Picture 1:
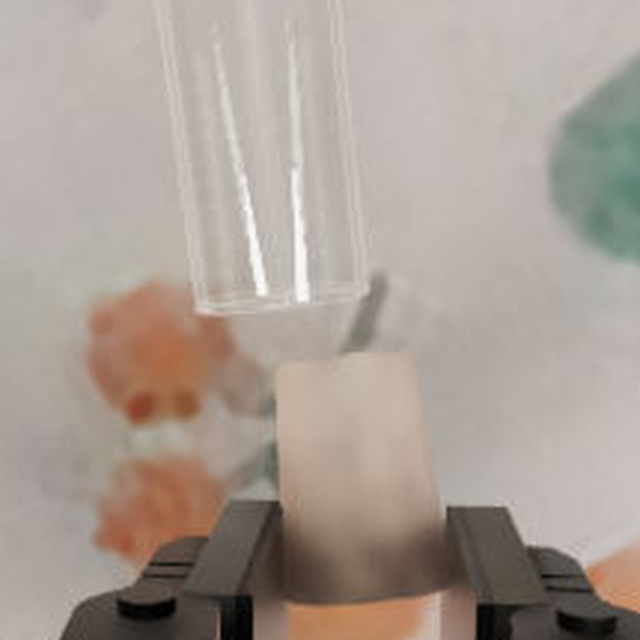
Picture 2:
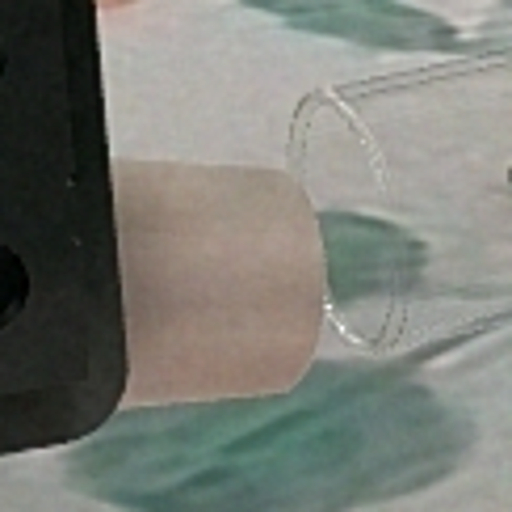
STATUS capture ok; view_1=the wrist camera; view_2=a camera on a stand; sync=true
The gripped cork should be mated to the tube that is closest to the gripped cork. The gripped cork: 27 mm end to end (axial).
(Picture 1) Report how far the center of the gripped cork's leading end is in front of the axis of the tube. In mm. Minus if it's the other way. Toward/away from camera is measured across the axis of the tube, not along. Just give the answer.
0
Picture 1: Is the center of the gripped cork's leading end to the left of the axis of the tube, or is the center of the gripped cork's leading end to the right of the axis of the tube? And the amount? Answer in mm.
Right, 6 mm
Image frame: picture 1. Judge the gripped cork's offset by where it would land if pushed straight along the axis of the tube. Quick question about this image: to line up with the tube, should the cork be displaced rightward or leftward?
It should be displaced leftward.
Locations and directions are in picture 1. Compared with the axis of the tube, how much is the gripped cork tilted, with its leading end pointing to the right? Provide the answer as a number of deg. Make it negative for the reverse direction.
0.7
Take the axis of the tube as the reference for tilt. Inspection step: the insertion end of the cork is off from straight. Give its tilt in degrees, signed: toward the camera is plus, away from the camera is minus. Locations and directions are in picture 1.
-11.8°
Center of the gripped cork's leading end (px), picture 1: (344,360)
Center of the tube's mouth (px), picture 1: (282,302)
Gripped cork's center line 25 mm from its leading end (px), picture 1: (366,576)
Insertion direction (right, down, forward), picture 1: [-0.11, -0.97, -0.21]
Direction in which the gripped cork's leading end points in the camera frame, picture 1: [-0.10, -1.00, -0.01]
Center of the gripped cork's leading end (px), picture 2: (282,280)
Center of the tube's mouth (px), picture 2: (339,223)
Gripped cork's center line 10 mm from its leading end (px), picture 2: (152,281)
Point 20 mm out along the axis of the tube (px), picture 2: (83,281)
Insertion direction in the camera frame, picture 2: [0.91, -0.19, 0.38]
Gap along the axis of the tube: 7 mm
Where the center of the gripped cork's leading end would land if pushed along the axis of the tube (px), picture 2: (375,259)
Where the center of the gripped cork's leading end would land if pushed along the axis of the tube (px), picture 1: (337,296)
